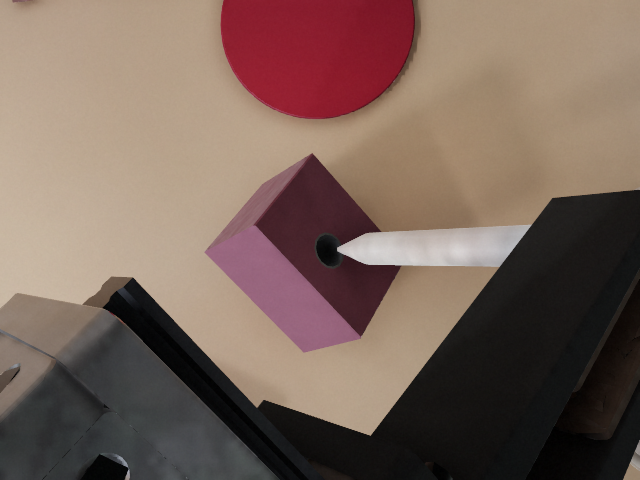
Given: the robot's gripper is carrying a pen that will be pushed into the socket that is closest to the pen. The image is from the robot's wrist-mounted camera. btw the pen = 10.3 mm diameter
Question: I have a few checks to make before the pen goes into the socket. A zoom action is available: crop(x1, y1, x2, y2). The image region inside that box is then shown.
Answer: crop(300, 180, 410, 290)
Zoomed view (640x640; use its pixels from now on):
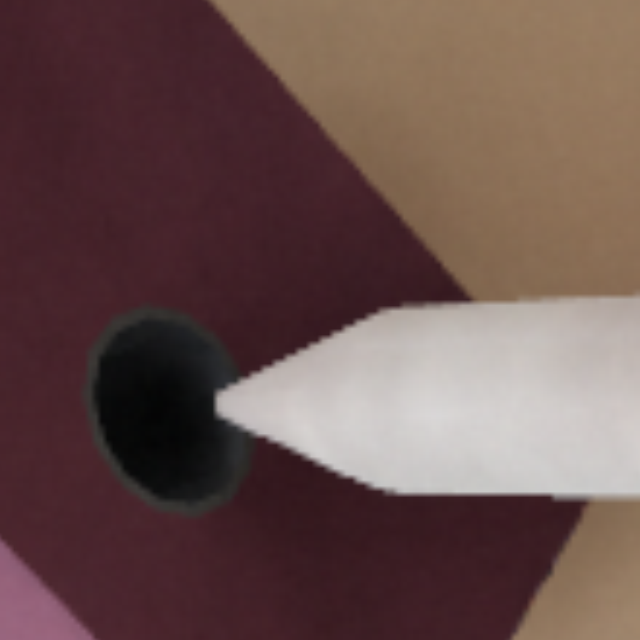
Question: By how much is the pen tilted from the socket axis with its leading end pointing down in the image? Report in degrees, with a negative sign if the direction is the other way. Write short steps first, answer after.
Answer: Leading end at (220, 403)
30 mm back along its center line: (554, 397)
If it were straight, that would be at (574, 255)
The difference has a component of 122.6 px down in the image
At about 19.0 px/mm, that's 122.6 / 19.0 = 6.5 mm
Its rear end leans asin(6.5 / 30) = 13° that way, so its leading end points up in the image
Final answer: -13
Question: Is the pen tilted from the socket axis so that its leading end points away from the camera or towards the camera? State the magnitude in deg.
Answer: Away, 9°
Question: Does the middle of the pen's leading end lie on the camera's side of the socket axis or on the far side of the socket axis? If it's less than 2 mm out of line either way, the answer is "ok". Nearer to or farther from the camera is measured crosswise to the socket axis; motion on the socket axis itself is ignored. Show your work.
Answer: Leading end at (220, 403), socket at (171, 410)
Gap along the axis ≈ 0.9 mm
Pushed straight in, it lands at (211, 407)
Its miss has a component of 38.2 px away from the camera
Scale that way ≈ 12.6 px/mm
Offset = 38.2 / 12.6 = 3.0 mm
Final answer: Far side
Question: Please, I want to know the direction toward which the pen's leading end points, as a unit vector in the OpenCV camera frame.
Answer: [-0.56, 0.02, 0.83]
